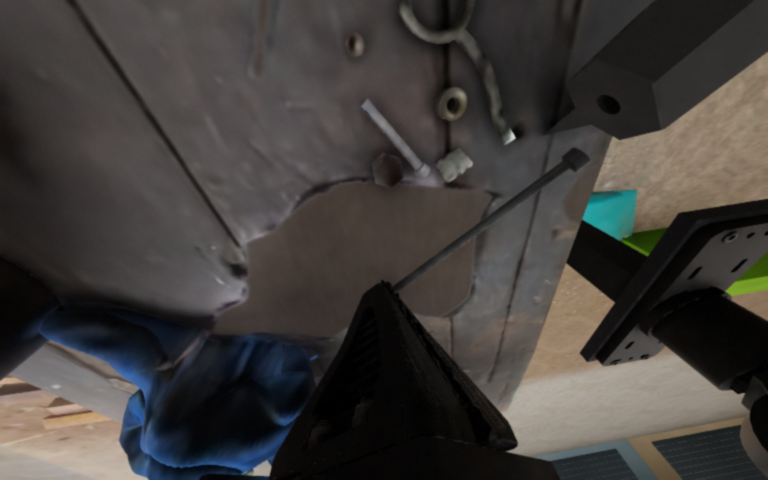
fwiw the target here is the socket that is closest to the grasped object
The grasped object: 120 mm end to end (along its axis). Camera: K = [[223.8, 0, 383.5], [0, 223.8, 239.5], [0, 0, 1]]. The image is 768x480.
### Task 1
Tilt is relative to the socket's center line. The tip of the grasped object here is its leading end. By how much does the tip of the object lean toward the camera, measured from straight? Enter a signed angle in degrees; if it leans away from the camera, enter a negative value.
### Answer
3°
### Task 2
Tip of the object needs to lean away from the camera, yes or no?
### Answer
Yes
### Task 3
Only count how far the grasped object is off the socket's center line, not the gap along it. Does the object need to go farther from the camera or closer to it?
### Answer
Farther from the camera, by 2.5 mm.
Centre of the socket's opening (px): [608, 104]
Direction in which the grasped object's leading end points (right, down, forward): [0.68, -0.61, -0.41]
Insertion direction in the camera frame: [0.67, -0.65, -0.34]
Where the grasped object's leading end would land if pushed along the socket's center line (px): [630, 114]
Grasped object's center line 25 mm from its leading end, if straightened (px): [519, 204]
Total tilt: 4°
